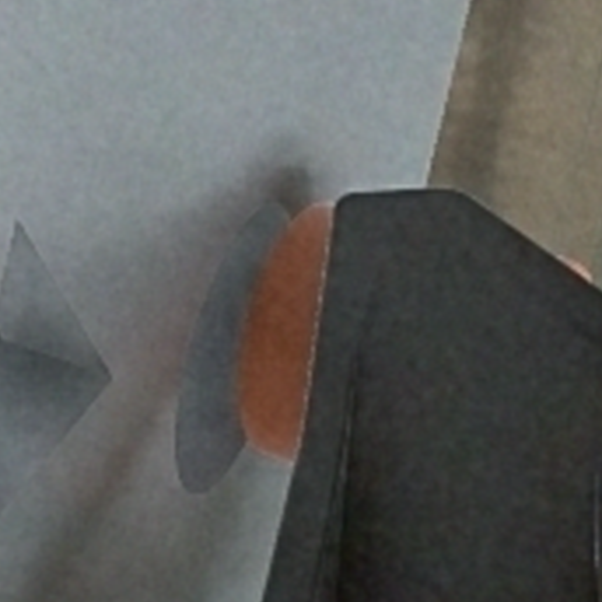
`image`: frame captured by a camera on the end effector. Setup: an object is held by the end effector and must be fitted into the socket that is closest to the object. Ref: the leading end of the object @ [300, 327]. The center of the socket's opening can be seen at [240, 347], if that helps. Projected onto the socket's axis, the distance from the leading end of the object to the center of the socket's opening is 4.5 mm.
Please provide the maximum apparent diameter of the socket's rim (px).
303
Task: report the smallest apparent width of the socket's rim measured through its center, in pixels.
89
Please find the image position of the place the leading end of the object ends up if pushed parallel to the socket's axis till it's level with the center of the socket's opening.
[260, 314]
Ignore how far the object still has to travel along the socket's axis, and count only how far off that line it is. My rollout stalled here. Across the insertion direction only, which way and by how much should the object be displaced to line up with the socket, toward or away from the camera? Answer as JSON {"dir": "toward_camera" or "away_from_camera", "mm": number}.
{"dir": "toward_camera", "mm": 4}
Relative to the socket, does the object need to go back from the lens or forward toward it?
Forward toward the lens, 4 mm.
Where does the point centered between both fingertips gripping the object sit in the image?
[426, 270]
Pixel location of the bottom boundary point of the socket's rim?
[197, 494]
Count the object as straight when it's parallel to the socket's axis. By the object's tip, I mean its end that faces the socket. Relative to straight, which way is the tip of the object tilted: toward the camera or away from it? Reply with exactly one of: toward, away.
away
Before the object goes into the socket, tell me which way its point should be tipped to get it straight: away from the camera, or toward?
Toward
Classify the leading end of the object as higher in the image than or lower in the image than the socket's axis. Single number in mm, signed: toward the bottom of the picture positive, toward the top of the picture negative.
-4
